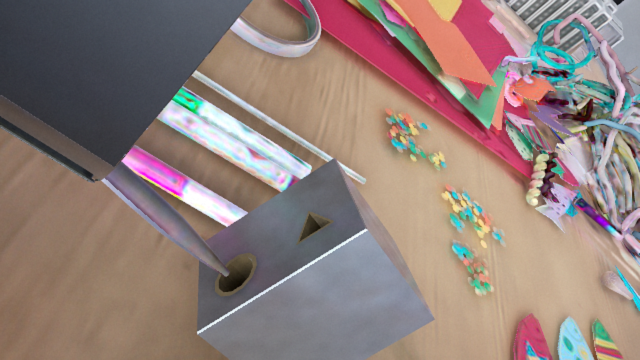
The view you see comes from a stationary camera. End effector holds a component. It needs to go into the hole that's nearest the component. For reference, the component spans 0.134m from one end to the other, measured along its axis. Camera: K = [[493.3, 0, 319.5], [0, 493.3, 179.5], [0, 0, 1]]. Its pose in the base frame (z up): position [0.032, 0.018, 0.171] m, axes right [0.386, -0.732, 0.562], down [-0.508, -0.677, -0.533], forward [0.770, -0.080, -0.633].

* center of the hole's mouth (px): [235, 274]
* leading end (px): [226, 273]
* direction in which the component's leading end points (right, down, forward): [0.53, 0.67, 0.52]
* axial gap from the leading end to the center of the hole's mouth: 0.0008 m
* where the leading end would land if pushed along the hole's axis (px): [228, 275]

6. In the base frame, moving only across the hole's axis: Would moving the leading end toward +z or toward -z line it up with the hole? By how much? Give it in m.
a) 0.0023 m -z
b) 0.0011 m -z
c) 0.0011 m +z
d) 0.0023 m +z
d

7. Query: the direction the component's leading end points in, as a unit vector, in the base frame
[0.27, -0.88, -0.39]

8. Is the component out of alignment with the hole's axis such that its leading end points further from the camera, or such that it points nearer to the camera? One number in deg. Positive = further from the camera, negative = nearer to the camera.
0

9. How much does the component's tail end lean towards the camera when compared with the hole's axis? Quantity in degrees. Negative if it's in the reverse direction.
0

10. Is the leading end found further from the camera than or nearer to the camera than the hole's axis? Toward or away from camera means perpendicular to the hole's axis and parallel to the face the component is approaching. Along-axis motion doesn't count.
further

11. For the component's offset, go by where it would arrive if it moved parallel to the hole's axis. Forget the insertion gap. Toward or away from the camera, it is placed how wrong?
Too far away from the camera

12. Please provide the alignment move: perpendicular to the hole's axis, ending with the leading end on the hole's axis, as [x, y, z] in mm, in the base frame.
[0.2, -1.0, 2.3]

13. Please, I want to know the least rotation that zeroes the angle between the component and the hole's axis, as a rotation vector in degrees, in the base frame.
[1, 0, 0]
